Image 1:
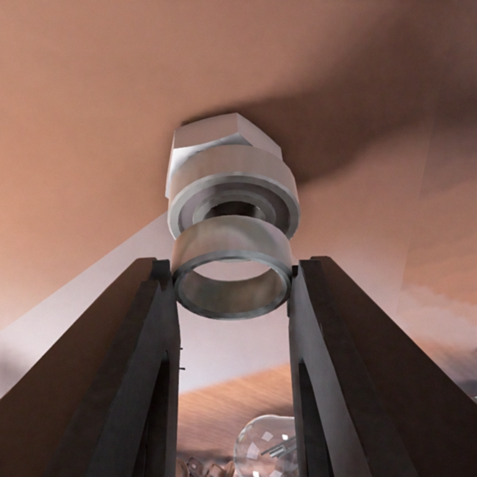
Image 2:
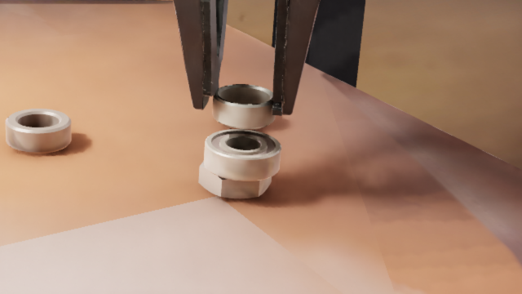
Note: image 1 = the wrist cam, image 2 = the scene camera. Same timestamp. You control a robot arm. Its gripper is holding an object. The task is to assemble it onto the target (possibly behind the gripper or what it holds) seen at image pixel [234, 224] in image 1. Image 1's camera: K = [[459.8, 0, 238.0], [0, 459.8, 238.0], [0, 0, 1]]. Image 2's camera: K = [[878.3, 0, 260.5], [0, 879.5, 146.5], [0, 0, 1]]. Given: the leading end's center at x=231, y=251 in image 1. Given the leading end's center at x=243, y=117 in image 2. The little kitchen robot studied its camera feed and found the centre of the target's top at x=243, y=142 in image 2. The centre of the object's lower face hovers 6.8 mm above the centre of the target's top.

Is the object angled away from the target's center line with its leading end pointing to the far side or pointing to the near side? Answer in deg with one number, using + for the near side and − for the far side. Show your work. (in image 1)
If it were straight, the object would be seen about 51° from end-on
It's seen about 52° from end-on
Its back end leans 52 - 51 = 1° to the far side, so its leading end points to the near side
Final answer: +1
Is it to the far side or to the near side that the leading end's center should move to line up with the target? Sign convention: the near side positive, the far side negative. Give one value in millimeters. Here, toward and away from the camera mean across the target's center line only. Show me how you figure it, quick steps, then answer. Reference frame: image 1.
Image 1: leading end at x=231, y=251, target at x=234, y=224
Image 2: leading end at x=243, y=117, target at x=243, y=142
Let g be the gap along the axis, d the offset away from image 1's camera, and s the offset to the right in image 1
s ≈ -0.5 mm
In image 1 it looks 4.1 mm out along the axis: 0.74 g + 0.67 d = 4.1
In image 2 it looks 6.9 mm out along the axis: 0.93 g - 0.38 d - 0.04 s = 6.9
Solving: g = 6.8 mm, d = -1.4 mm
Final answer: -1.4
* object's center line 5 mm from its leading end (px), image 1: x=232, y=279
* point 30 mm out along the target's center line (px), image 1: x=238, y=410
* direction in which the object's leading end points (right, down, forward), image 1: [-0.03, -0.77, 0.63]
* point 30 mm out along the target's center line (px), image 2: x=249, y=38
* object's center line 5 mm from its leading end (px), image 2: x=244, y=101
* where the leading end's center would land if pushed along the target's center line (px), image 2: x=242, y=140
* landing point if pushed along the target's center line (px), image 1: x=231, y=218
